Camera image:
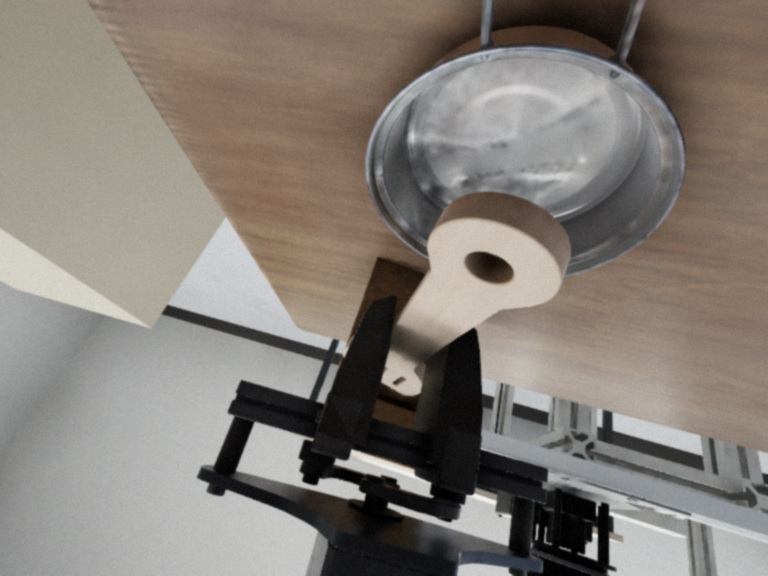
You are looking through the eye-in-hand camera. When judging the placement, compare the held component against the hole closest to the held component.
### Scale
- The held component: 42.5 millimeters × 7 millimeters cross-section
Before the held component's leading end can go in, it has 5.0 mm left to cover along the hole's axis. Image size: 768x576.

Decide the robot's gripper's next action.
Tilt the held component's back end 3.6 degrees up in the image, pivoting on its leading end. Roll it 11.1 degrees counterclockwise, as seen from its back end. Move the held component 7.1 mm right and 10.8 mm down in the image. Then push it straight in.

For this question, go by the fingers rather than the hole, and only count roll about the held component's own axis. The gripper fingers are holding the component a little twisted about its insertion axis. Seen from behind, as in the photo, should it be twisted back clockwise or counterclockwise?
Counterclockwise

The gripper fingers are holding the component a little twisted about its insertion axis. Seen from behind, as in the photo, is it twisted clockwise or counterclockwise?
Clockwise
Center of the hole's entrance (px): [388, 395]
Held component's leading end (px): [377, 372]
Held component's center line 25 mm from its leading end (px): [385, 364]
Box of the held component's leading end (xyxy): [345, 350, 409, 395]
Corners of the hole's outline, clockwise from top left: [352, 375], [426, 400], [423, 415], [348, 389]
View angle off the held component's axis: 12.6 degrees
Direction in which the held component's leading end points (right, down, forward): [-0.17, 0.37, 0.91]
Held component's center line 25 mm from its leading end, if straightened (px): [386, 361]
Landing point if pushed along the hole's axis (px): [375, 374]
